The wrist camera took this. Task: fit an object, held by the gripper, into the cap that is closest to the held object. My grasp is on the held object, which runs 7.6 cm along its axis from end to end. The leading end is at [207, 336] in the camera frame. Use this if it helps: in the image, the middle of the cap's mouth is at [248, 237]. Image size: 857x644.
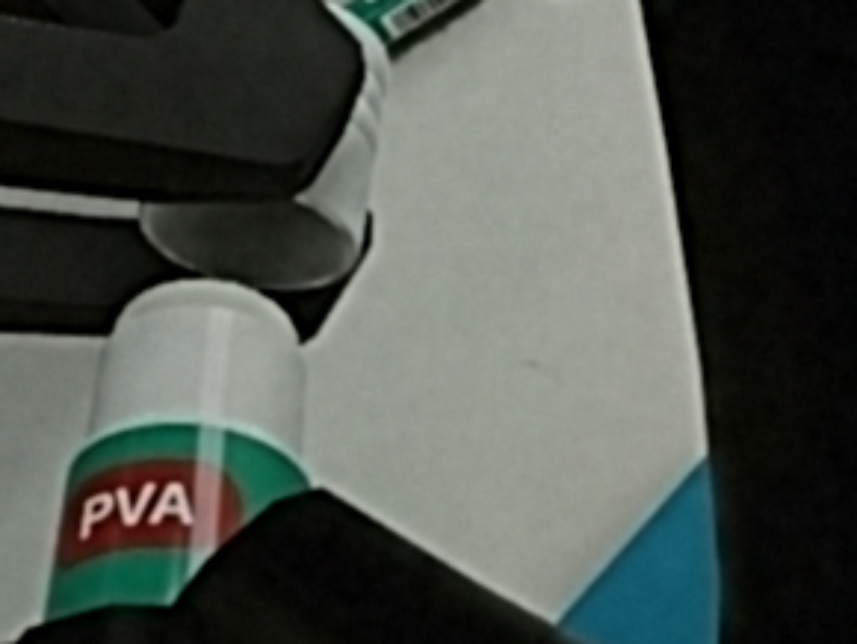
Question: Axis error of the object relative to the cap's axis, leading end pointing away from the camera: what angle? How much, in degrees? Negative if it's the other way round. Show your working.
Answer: If it were straight, the object would be seen about 65° from end-on
It's seen about 51° from end-on
Its back end leans 65 - 51 = 14° nearer to the camera, so its leading end points further from the camera
=> 14
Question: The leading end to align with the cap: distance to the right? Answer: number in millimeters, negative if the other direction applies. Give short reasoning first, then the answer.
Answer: Leading end at [207, 336], cap at [248, 237]
Gap along the axis ≈ 9.9 mm
Pushed straight in, it lands at [228, 235]
Its miss has a component of 19.5 px to the left
Scale that way ≈ 11.44 px/mm
Offset = 19.5 / 11.44 = 1.7 mm
=> 1.7
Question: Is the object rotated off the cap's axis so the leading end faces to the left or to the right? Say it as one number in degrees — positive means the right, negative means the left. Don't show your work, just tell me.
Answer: -5
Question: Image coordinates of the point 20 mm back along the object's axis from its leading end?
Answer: [185, 537]
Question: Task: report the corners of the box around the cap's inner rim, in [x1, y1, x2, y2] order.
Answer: [148, 183, 349, 286]
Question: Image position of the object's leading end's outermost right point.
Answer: [298, 348]
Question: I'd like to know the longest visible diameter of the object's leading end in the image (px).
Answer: 186 px
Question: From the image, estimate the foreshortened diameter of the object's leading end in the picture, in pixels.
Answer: 117 px
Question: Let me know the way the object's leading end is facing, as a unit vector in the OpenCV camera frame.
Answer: [0.02, -0.74, 0.68]
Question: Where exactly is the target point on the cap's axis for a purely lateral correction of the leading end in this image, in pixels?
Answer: [227, 337]
